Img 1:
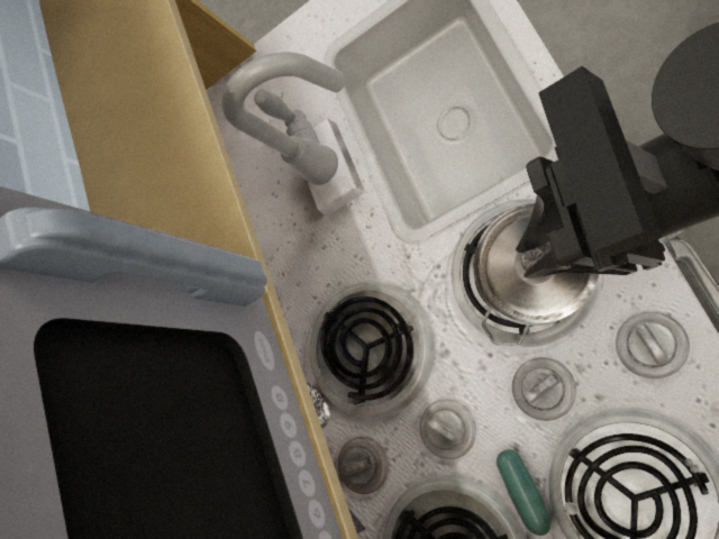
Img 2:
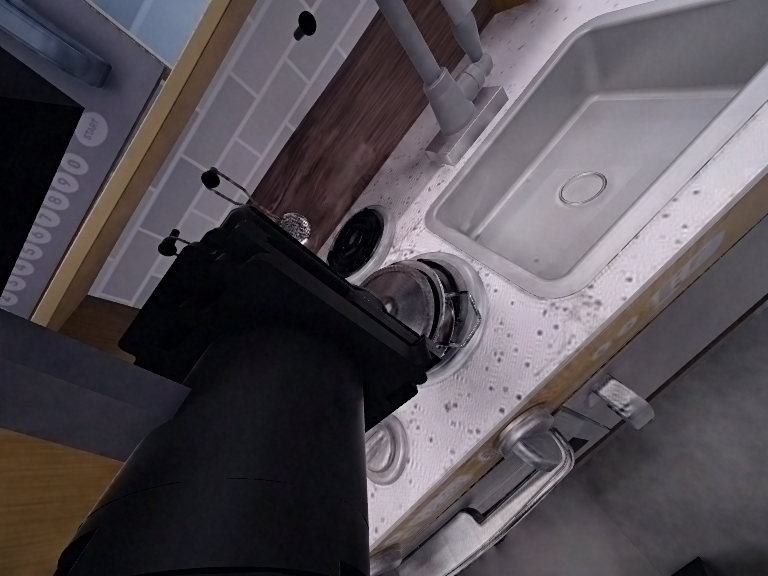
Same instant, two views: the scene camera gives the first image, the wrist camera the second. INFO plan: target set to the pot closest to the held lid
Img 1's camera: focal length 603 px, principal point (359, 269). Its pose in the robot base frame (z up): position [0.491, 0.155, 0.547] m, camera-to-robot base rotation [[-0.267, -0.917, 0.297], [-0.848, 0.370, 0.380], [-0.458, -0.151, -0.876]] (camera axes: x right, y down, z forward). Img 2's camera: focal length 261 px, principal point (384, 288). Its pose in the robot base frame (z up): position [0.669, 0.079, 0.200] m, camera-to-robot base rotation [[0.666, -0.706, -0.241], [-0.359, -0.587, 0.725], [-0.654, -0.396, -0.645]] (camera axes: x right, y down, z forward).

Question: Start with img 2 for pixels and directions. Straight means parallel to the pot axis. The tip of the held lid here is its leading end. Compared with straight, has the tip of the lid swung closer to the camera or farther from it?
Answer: farther
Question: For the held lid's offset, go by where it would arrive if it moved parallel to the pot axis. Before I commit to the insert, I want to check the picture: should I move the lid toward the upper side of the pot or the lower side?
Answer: Move it toward the upper side in the picture.
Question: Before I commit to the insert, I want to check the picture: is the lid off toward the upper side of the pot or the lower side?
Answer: It's off toward the lower side in the picture.
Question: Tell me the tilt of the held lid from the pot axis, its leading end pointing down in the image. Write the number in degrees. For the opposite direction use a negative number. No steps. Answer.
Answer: 0
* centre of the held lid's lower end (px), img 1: (537, 264)
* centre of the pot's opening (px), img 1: (533, 263)
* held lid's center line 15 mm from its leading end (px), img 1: (534, 260)
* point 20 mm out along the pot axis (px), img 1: (528, 259)
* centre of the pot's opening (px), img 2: (388, 315)
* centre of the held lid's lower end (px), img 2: (381, 317)
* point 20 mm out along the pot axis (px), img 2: (371, 306)
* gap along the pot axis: 6.4 mm
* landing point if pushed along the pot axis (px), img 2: (386, 320)
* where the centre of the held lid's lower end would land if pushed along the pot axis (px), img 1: (538, 265)
